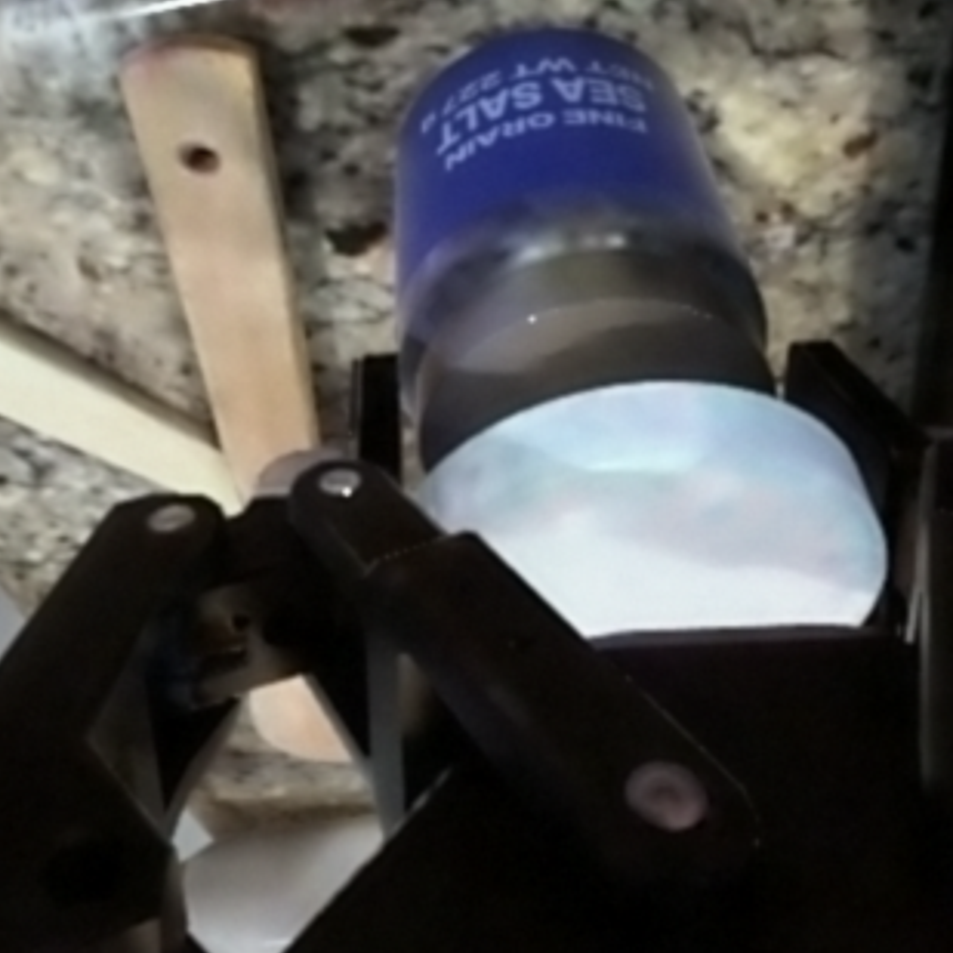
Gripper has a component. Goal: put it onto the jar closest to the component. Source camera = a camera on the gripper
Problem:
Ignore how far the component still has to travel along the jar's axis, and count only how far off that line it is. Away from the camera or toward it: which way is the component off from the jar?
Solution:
toward

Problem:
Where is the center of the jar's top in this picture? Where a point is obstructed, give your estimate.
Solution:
(599, 437)

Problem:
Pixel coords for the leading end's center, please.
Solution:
(625, 541)

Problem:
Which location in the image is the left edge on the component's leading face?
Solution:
(399, 584)

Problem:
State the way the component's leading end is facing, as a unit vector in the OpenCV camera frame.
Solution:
[-0.07, -0.64, 0.76]

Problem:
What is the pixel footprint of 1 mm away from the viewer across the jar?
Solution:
4.1

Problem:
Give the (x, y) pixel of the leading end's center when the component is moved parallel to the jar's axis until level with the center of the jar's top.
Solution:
(598, 421)
